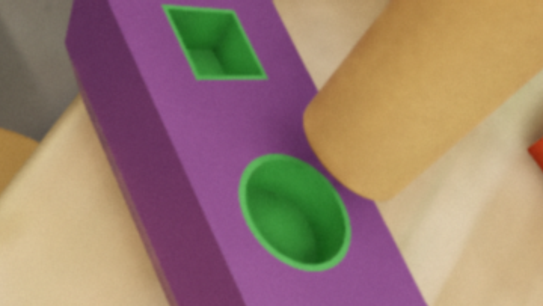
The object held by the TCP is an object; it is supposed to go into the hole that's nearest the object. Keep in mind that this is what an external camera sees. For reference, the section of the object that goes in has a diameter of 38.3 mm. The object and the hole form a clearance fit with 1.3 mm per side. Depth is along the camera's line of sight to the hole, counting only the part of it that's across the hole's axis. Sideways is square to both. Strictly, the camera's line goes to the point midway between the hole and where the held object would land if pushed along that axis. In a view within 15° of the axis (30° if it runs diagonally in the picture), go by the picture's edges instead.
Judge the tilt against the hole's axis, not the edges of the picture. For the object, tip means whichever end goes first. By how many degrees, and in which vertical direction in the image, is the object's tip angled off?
1.6° down

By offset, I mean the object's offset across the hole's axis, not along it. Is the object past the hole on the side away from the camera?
Yes

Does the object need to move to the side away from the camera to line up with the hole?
No

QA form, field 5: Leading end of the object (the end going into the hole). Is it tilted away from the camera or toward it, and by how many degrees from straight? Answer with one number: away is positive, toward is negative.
-8.2°

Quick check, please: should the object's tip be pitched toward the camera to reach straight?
No

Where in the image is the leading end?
(351, 151)

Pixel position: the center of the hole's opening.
(297, 210)

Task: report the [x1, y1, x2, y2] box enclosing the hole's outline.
[245, 160, 345, 264]

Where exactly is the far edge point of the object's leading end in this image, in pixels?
(372, 132)

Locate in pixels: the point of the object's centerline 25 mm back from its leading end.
(413, 87)

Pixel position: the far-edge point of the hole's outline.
(325, 183)

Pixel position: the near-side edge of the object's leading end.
(327, 174)

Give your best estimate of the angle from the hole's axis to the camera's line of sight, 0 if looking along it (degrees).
47.0

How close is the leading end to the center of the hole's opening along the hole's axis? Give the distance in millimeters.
28.7 mm

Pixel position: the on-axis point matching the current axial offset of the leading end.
(349, 161)

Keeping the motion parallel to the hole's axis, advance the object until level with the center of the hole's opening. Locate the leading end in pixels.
(300, 202)

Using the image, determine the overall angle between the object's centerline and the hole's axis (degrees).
8.4
